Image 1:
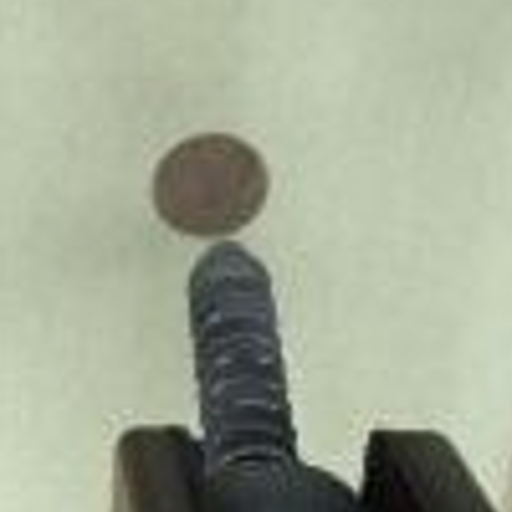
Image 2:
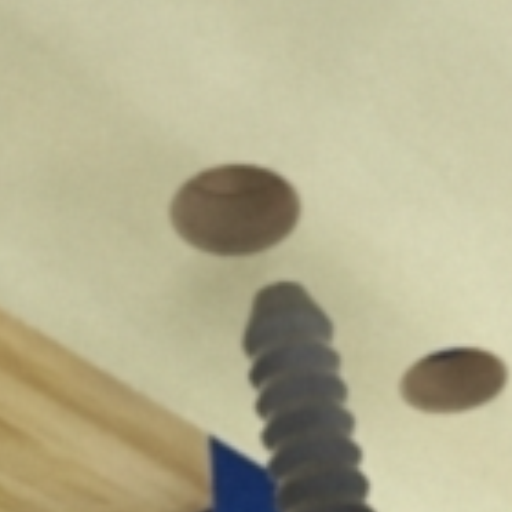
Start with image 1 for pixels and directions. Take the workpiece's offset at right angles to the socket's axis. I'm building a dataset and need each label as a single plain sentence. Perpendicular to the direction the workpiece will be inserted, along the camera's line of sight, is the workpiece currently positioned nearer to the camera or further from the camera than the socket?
It is positioned further from the camera.

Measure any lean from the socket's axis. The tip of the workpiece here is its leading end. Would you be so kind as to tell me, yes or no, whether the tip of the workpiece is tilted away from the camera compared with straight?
No

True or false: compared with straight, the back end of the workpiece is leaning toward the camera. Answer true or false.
false

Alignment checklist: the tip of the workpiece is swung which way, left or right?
right

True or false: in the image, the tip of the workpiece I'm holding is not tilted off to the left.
True
